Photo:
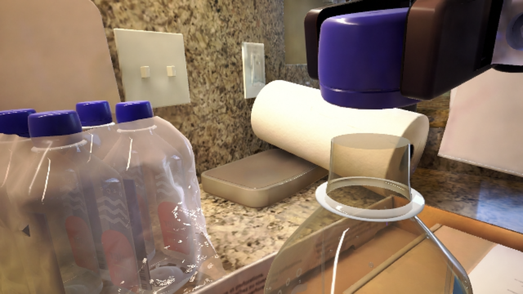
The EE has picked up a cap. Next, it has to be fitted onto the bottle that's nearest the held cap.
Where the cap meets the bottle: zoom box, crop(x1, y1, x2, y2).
crop(290, 10, 490, 210)
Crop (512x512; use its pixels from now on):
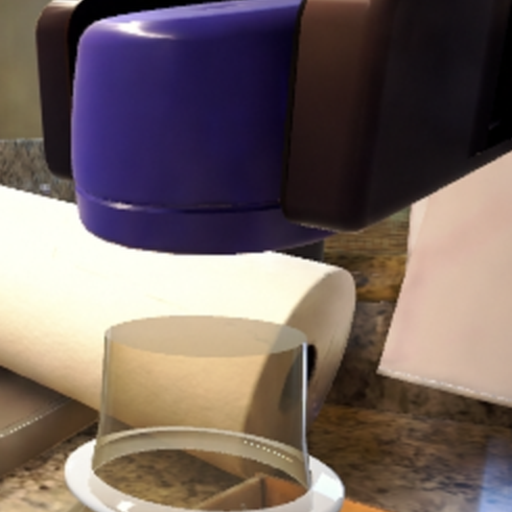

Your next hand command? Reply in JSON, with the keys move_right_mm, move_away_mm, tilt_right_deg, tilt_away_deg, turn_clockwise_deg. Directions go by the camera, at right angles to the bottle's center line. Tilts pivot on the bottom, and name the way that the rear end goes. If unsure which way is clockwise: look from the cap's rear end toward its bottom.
{"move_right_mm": -0.5, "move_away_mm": 2.7, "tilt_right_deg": 0, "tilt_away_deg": 11, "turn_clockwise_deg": 0}
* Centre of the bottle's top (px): x=201, y=332
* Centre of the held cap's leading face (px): x=210, y=215
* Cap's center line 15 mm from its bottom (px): x=216, y=77
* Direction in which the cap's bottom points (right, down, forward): [0.11, 0.90, 0.42]
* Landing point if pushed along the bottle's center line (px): x=205, y=338
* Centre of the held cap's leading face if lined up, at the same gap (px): x=205, y=213
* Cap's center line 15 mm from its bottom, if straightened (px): x=215, y=76
